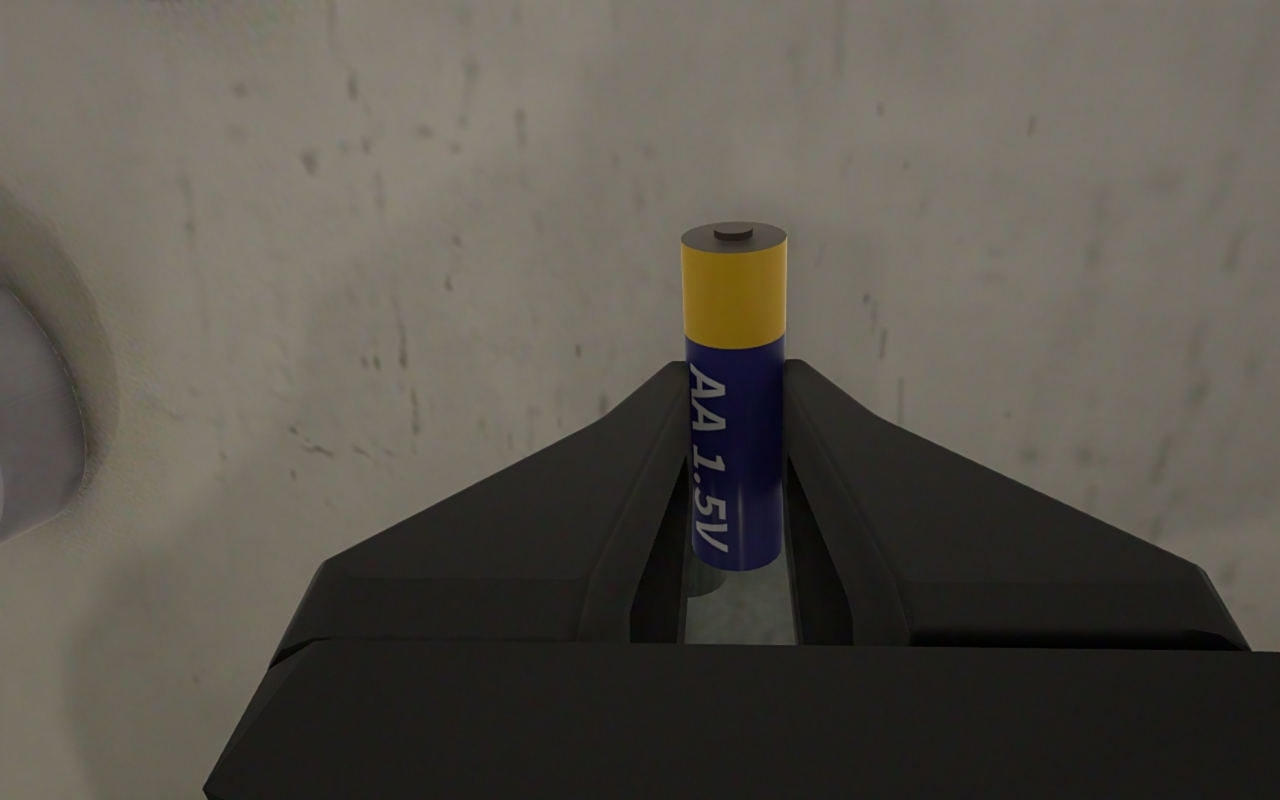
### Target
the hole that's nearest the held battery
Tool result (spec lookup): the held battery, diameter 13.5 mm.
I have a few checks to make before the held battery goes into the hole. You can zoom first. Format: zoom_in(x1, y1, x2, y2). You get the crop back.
zoom_in(470, 140, 980, 650)
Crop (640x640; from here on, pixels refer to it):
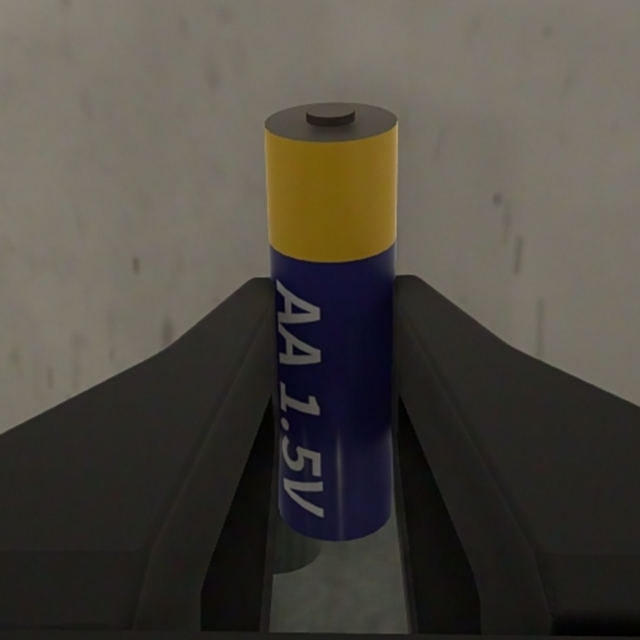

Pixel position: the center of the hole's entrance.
(263, 539)

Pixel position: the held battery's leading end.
(335, 508)

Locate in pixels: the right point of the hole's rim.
(322, 544)

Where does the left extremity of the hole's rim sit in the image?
(205, 533)

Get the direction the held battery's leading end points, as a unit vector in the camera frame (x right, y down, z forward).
[0.06, 0.89, 0.45]

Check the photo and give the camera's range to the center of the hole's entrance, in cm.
14.9 cm

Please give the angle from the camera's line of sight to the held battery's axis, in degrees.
53.8 degrees

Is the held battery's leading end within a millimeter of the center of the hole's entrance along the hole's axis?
no

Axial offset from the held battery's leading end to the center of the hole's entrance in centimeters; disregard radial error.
0.7 cm

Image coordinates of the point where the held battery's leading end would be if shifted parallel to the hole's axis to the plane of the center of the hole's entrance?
(331, 556)

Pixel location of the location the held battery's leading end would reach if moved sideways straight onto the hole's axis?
(266, 492)

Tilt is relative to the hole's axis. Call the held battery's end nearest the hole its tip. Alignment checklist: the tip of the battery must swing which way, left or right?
left

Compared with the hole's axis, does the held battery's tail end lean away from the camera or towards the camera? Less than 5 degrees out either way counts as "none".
none

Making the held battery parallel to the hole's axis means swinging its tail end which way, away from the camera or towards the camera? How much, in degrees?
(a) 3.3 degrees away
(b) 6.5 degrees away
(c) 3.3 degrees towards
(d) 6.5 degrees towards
a

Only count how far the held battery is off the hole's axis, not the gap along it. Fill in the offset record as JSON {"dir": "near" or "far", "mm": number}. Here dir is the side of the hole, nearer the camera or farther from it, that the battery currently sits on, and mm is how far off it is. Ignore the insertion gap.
{"dir": "near", "mm": 2}

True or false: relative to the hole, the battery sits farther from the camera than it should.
False
